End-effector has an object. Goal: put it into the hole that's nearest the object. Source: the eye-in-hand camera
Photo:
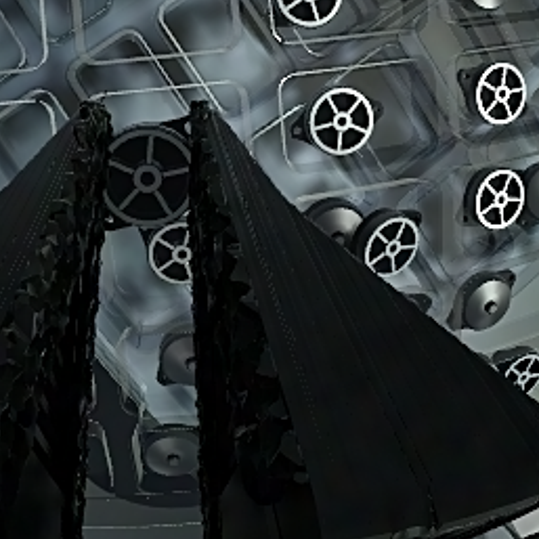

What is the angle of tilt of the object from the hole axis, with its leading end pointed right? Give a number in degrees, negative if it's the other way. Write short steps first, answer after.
Leading end at [148, 172]
10 mm back along its center line: [146, 182]
If it were straight, that would be at [146, 183]
The difference has a component of 0.0 px right
At about 5.93 px/mm, that's 0.0 / 5.93 = 0.0 mm
Its tail end leans asin(0.0 / 10) = 0° that way
Final answer: 0
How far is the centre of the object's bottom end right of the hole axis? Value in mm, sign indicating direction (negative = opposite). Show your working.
Leading end at [148, 172], hole at [168, 139]
Gap along the axis ≈ 35.7 mm
Pushed straight in, it lands at [154, 144]
Its miss has a component of 14.5 px left
Scale that way ≈ 4.05 px/mm
Offset = 14.5 / 4.05 = 3.6 mm
Final answer: -3.6
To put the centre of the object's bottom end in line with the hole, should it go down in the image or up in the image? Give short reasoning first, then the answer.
Leading end at [148, 172], hole at [168, 139]
Gap along the axis ≈ 35.7 mm
Pushed straight in, it lands at [154, 144]
Its miss has a component of 4.7 px down in the image
Scale that way ≈ 3.98 px/mm
Offset = 4.7 / 3.98 = 1.2 mm
Final answer: up
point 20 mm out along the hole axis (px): [168, 152]
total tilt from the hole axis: 2 degrees
